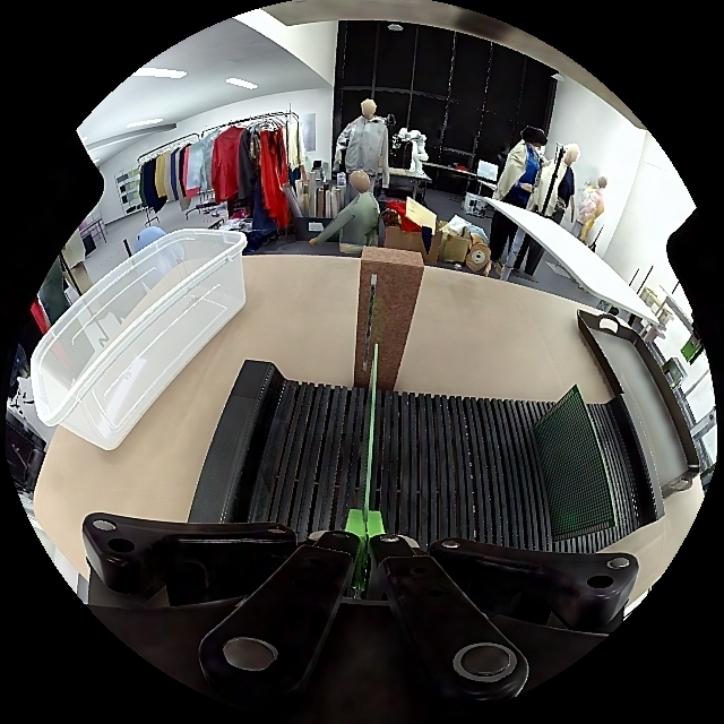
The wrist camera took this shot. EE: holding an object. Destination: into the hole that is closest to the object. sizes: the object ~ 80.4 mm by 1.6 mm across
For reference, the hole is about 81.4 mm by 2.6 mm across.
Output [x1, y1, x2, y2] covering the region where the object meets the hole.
[170, 190, 510, 530]
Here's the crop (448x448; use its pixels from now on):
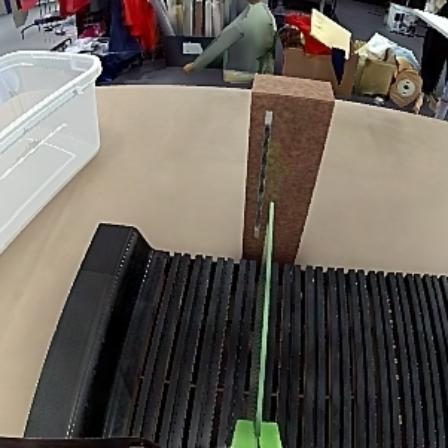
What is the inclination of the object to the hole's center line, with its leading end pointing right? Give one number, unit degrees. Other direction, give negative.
0
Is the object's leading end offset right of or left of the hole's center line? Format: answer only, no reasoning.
Right
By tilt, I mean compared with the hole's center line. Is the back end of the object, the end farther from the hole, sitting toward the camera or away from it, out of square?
Toward the camera
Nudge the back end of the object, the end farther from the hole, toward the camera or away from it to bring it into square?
Away from it
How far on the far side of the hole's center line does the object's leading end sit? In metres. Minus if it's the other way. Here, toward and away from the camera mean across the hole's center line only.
0.0222
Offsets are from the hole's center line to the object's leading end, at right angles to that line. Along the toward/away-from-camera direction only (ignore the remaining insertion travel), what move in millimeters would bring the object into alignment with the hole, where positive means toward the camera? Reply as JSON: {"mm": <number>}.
{"mm": 22.2}
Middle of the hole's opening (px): (261, 184)
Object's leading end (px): (264, 255)
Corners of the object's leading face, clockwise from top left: (270, 201), (273, 202), (259, 293), (257, 293)
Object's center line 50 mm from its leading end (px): (258, 338)
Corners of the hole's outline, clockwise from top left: (265, 123), (270, 124), (258, 230), (255, 230)
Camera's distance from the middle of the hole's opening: 19.1 cm
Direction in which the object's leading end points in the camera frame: [0.07, -0.72, 0.69]
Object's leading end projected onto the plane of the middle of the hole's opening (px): (267, 211)
